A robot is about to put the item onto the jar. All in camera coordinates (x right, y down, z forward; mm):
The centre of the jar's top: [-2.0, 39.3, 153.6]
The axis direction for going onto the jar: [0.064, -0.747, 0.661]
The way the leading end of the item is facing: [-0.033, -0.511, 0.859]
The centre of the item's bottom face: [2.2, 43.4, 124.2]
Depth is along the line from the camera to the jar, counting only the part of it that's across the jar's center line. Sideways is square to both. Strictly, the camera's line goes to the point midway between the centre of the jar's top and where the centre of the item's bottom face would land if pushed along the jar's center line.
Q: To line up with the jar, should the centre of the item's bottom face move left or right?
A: left
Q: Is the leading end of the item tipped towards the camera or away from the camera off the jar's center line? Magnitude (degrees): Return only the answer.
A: away, 18 degrees
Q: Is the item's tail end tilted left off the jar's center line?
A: no
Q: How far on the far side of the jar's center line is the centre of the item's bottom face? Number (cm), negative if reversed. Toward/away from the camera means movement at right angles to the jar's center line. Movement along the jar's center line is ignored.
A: -1.95
